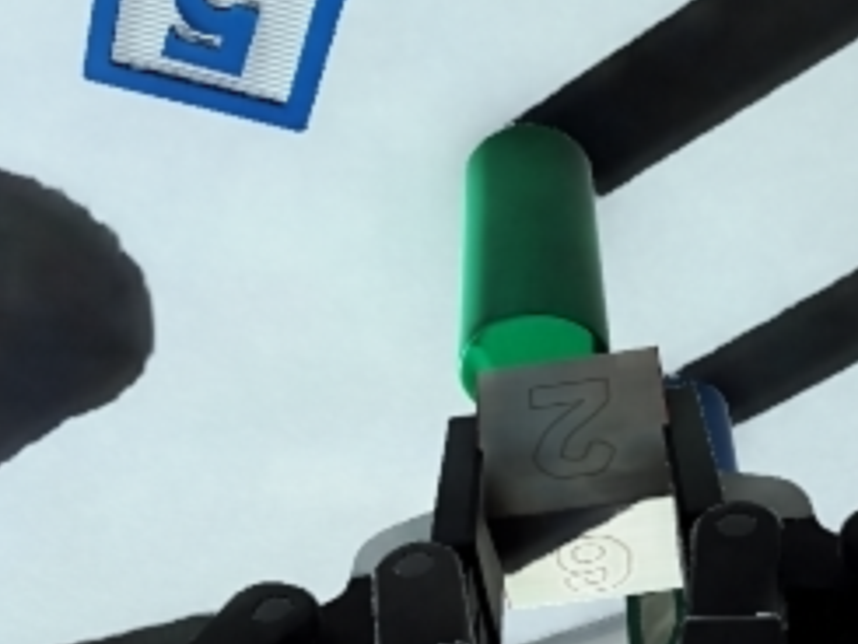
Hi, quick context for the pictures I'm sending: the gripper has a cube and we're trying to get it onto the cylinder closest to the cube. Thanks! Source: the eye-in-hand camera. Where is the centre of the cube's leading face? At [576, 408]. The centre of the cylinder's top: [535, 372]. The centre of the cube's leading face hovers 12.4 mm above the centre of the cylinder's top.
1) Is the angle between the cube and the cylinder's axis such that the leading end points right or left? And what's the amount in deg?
Left, 1.6°
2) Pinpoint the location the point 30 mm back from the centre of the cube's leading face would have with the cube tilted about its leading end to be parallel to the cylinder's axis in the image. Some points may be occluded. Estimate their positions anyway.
[584, 547]
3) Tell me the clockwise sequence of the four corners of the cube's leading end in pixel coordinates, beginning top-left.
[472, 368], [656, 340], [669, 445], [505, 468]
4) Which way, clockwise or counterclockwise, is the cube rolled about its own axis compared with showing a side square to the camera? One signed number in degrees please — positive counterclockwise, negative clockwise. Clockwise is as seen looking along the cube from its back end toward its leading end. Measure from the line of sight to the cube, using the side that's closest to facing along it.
4.3
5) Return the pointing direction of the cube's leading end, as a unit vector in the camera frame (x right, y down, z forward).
[-0.01, -0.73, 0.68]
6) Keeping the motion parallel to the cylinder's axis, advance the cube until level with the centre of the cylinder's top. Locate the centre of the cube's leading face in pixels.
[573, 359]
